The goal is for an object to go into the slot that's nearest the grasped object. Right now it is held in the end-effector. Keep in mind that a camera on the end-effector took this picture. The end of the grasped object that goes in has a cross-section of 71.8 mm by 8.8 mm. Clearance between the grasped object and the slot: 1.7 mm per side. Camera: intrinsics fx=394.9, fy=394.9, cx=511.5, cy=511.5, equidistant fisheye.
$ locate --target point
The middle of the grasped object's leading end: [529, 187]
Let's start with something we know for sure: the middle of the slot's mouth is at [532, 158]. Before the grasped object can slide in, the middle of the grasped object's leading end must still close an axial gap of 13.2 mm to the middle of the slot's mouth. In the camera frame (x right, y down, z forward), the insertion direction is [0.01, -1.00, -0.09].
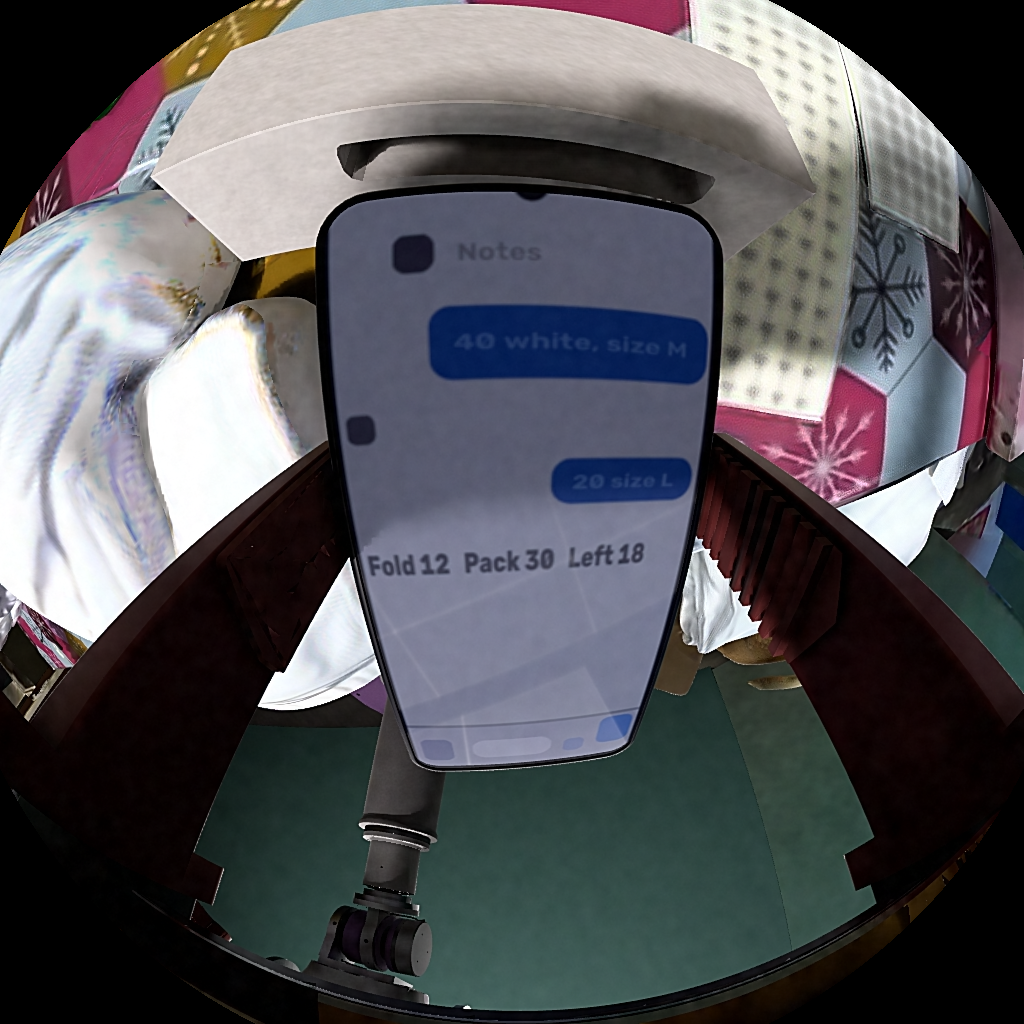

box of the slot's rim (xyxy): [336, 134, 711, 202]
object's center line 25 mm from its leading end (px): [530, 323]
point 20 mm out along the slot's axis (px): [533, 232]
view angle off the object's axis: 67°
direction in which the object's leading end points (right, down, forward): [0.00, -0.91, -0.41]
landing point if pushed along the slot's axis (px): [529, 141]
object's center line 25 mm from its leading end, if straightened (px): [531, 311]
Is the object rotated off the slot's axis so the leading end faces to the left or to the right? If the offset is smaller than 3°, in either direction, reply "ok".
ok
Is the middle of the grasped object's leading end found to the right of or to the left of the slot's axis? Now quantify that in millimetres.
1 mm left
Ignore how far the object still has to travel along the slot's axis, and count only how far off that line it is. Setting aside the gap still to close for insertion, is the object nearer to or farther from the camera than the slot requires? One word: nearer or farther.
nearer
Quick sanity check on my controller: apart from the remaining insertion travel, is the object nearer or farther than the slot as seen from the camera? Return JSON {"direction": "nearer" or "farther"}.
{"direction": "nearer"}
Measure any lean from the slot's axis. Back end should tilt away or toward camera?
toward
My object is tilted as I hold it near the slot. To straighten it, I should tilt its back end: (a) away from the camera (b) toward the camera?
b
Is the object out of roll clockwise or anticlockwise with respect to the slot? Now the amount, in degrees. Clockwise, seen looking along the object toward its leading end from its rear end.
0°
